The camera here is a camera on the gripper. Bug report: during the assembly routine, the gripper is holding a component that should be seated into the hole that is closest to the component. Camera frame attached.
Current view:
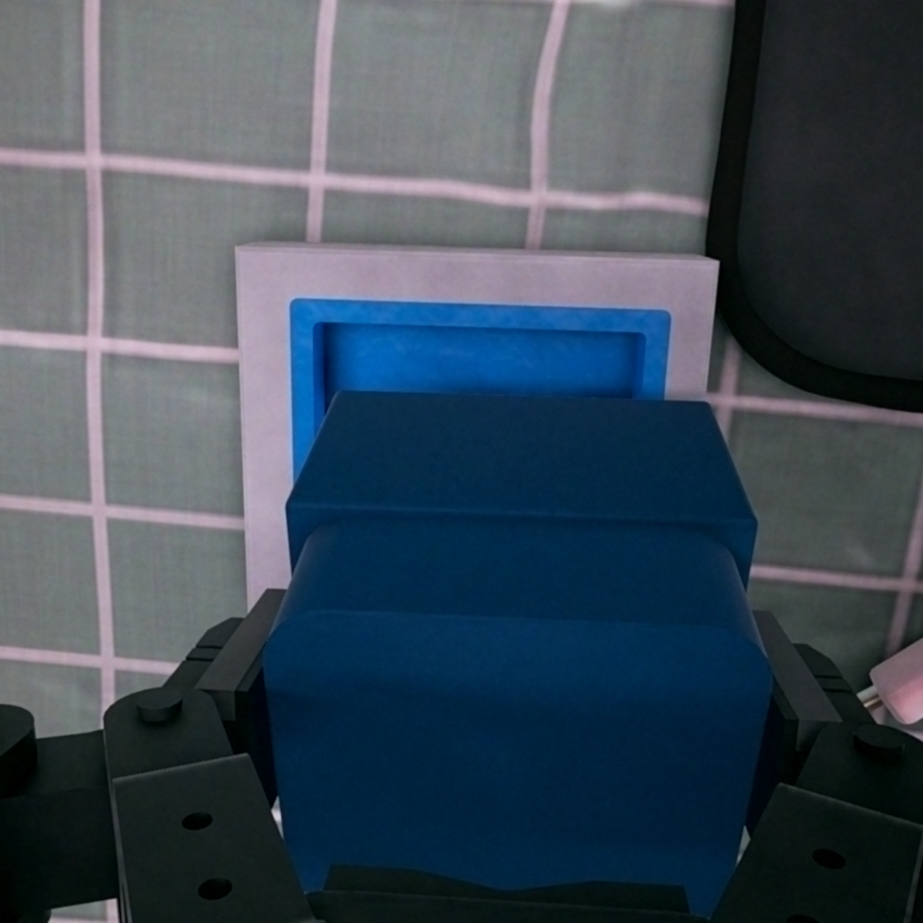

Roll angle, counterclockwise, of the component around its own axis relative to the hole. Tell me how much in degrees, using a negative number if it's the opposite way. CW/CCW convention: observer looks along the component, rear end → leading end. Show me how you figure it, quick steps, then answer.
Across its leading end, its midline runs from (344, 546) to (690, 560)
Matched to the hole, that would run from (344, 544) to (689, 562)
So it's rolled about 1° counterclockwise
Answer: +1

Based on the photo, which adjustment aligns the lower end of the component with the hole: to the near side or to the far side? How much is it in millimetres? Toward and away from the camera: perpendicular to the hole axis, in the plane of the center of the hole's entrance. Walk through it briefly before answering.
Leading end at (515, 553), hole at (473, 486)
Gap along the axis ≈ 19.8 mm
Pushed straight in, it lands at (513, 517)
Its miss has a component of 30.7 px to the far side
Scale that way ≈ 4.7 px/mm
Offset = 30.7 / 4.7 = 6.5 mm
Answer: near side, 6.5 mm

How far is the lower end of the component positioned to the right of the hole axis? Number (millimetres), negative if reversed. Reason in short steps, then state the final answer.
Leading end at (515, 553), hole at (473, 486)
Gap along the axis ≈ 19.8 mm
Pushed straight in, it lands at (513, 517)
Its miss has a component of 40.1 px right
Scale that way ≈ 4.94 px/mm
Offset = 40.1 / 4.94 = 8.1 mm
Answer: +8.1

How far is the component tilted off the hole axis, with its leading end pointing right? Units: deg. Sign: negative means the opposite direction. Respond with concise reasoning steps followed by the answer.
Leading end at (515, 553)
50 mm back along its center line: (509, 753)
If it were straight, that would be at (523, 690)
The difference has a component of 12.1 px left
At about 7.43 px/mm, that's 12.1 / 7.43 = 1.6 mm
Its rear end leans asin(1.6 / 50) = 2° that way, so its leading end points right
Answer: +2

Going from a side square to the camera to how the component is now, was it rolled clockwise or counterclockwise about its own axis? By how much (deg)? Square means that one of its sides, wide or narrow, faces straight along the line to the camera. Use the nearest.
0°

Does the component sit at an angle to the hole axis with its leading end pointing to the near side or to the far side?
near side

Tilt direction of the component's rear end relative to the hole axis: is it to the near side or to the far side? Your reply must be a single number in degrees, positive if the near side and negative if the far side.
-12

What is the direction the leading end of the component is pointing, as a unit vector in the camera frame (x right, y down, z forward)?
[0.07, -0.46, 0.88]
